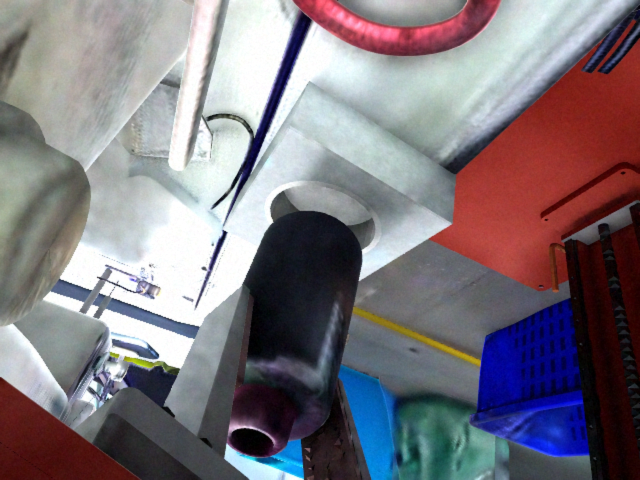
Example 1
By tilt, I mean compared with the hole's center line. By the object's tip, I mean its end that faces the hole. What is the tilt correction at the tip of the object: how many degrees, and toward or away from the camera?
22° toward the camera
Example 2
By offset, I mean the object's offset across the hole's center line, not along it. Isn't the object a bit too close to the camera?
No
